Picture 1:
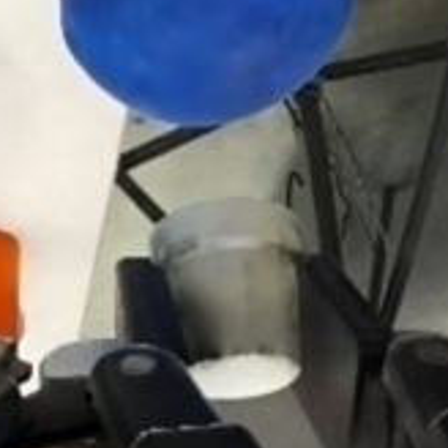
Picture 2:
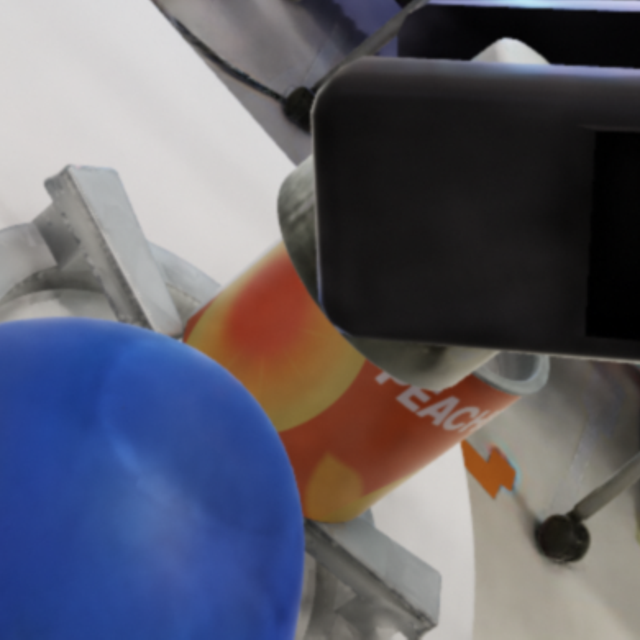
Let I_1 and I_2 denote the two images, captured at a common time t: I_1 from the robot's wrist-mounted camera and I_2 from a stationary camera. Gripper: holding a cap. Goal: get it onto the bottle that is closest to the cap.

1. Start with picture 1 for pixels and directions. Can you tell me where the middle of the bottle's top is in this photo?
[228, 99]

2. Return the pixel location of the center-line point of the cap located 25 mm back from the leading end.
[238, 379]

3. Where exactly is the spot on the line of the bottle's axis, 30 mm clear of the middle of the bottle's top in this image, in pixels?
[244, 255]

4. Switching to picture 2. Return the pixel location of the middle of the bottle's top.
[241, 455]

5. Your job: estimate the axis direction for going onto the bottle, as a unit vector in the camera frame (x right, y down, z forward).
[-0.75, 0.59, 0.28]

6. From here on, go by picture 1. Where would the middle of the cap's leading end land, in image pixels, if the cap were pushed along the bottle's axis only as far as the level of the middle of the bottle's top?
[214, 118]

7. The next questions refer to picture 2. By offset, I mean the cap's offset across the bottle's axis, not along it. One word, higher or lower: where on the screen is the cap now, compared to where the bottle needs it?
higher

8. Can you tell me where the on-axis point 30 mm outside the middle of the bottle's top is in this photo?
[463, 288]

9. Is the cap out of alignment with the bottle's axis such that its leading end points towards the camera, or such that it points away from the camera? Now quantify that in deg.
away, 0.9°

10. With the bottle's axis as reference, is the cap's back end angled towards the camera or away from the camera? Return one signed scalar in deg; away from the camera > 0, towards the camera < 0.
-0.9

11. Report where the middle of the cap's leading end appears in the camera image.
[373, 277]

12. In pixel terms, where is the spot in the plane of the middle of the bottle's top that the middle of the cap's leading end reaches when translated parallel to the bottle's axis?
[207, 407]

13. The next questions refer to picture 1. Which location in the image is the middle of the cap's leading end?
[225, 235]

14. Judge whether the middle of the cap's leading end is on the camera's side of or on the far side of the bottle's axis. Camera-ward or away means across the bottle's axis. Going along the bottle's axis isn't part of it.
far side

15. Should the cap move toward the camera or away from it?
toward
